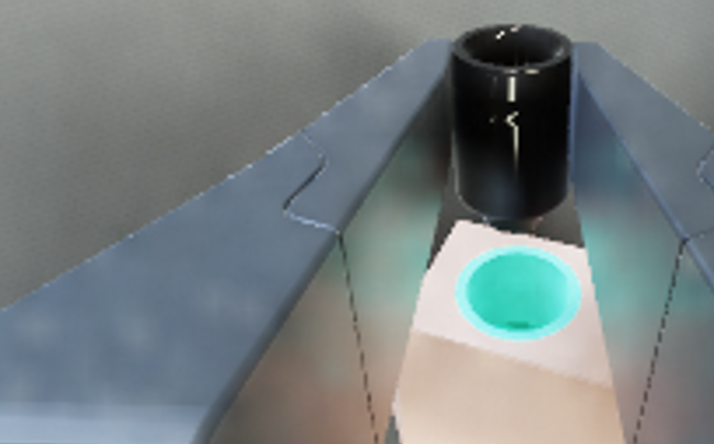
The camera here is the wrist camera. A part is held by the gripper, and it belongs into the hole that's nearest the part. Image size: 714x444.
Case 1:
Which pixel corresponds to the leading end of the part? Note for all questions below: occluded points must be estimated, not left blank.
(512, 217)

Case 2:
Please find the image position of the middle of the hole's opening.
(518, 289)

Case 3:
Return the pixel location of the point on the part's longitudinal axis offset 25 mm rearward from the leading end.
(512, 73)

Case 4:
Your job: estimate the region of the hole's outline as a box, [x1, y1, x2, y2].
[466, 253, 570, 331]

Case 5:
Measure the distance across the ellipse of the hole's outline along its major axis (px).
104 px

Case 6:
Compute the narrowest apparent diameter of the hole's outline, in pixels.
78 px

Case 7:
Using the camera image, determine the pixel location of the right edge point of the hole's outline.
(570, 290)

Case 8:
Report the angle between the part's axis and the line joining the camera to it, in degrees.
54.6 degrees

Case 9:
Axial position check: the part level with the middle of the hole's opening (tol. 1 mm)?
No

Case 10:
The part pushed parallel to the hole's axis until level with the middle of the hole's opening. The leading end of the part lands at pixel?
(511, 314)

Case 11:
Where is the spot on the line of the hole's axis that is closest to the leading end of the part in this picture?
(519, 194)

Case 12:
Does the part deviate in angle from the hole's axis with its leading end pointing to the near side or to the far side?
Near side

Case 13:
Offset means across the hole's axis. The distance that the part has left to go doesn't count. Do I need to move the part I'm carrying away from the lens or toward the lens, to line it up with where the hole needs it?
I need to move it away from the lens.

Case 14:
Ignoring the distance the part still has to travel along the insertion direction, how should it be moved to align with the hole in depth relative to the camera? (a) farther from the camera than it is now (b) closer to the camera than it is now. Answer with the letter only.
a
